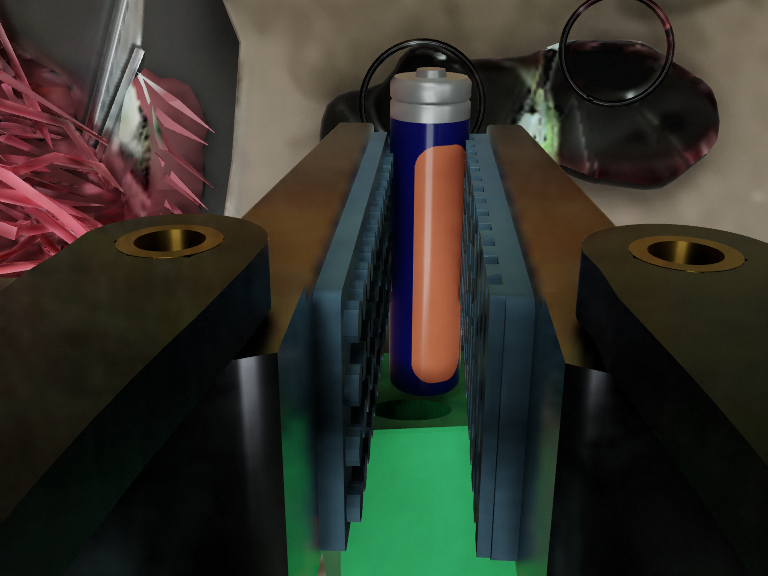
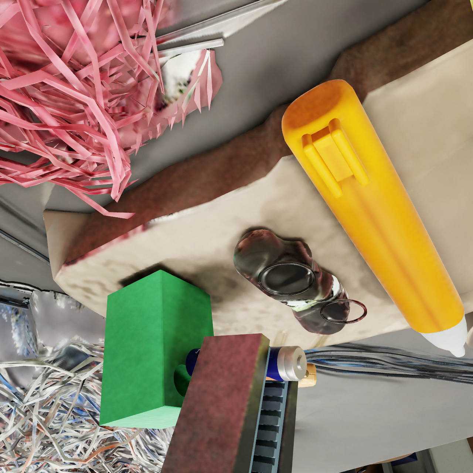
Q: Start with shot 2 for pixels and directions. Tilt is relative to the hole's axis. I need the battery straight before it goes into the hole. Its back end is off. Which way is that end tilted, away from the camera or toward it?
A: Toward the camera.
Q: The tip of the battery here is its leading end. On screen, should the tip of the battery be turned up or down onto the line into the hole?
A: down
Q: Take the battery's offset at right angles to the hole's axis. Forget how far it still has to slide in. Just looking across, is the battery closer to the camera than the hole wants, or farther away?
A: farther away
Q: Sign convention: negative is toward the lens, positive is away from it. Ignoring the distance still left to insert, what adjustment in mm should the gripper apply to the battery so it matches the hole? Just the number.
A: -4.9
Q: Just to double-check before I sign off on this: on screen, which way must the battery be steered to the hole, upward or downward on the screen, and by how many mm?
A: Downward, 4.7 mm
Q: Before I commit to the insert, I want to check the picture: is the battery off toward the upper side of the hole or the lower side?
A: It's off toward the upper side in the picture.
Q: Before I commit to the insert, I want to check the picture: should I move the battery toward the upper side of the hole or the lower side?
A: Move it toward the lower side in the picture.
